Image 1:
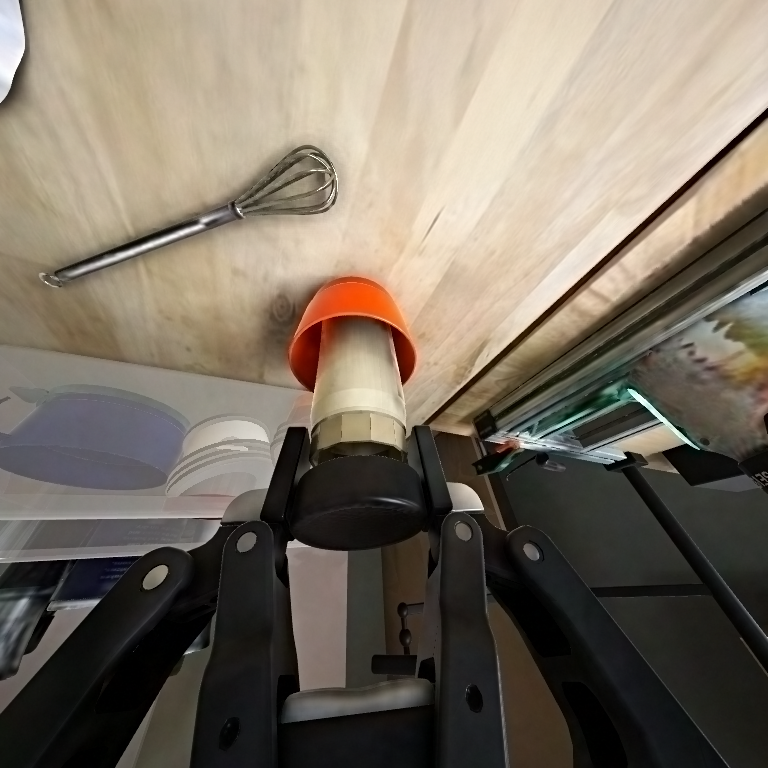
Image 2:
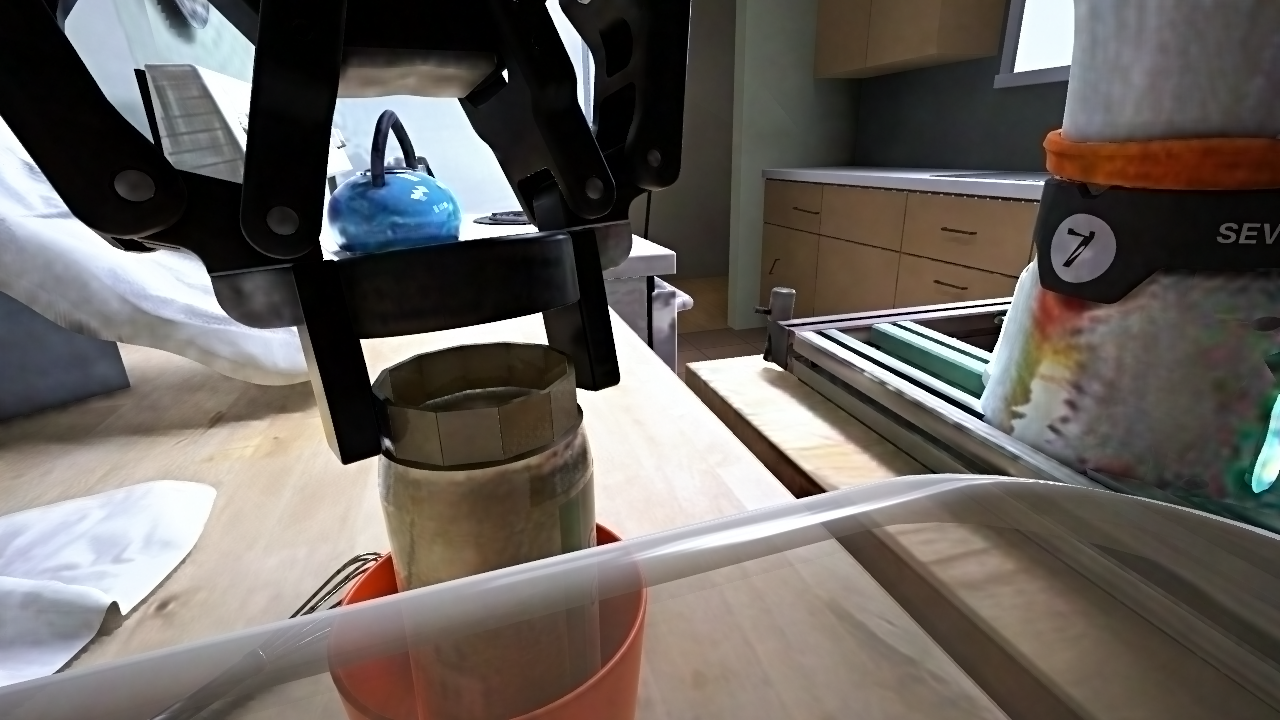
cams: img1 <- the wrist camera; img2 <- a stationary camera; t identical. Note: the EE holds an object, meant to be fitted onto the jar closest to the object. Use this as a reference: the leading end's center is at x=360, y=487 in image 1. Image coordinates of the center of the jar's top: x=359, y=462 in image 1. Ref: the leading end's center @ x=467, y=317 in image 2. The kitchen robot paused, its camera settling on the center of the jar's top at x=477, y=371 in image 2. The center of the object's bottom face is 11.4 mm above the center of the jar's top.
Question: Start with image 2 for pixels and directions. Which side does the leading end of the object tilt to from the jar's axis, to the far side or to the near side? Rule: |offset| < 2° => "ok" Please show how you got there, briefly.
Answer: If it were straight, the object would be seen about 75° from end-on
It's seen about 84° from end-on
Its rear end leans 84 - 75 = 9° to the far side, so its leading end points to the near side
Answer: Near side

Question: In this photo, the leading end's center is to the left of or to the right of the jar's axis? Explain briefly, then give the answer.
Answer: Leading end at x=467, y=317, jar at x=477, y=371
Gap along the axis ≈ 11.4 mm
Pushed straight on, it lands at x=473, y=368
Its miss has a component of 3.0 px left
Scale that way ≈ 4.75 px/mm
Offset = 3.0 / 4.75 = 0.6 mm
Answer: Left

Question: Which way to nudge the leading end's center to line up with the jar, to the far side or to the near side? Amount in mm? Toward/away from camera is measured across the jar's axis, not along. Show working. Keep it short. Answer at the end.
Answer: Image 2: leading end at x=467, y=317, jar at x=477, y=371
Image 1: leading end at x=360, y=487, jar at x=359, y=462
Let g be the gap along the axis, d the offset away from image 2's camera, and s the offset to the right in image 2
s ≈ -0.6 mm
In image 2 it looks 11.5 mm out along the axis: 0.94 g + 0.33 d = 11.5
In image 1 it looks 9.8 mm out along the axis: 0.93 g - 0.34 d + 0.12 s = 9.8
Solving: g = 11.4 mm, d = 2.3 mm
Answer: 2.3 mm to the near side

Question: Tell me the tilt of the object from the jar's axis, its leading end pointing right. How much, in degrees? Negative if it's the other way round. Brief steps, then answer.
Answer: Leading end at x=467, y=317
10 mm back along its center line: x=458, y=271
If it were straight, that would be at x=462, y=271
The difference has a component of 3.3 px left
At about 4.97 px/mm, that's 3.3 / 4.97 = 0.7 mm
Its rear end leans asin(0.7 / 10) = 4° that way, so its leading end points right
Answer: +4
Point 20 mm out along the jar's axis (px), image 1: x=360, y=513
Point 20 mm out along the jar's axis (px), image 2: x=466, y=280
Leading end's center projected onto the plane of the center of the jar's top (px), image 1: x=360, y=460

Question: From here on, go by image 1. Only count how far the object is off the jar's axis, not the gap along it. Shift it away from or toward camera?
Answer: Away

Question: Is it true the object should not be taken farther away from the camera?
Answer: No
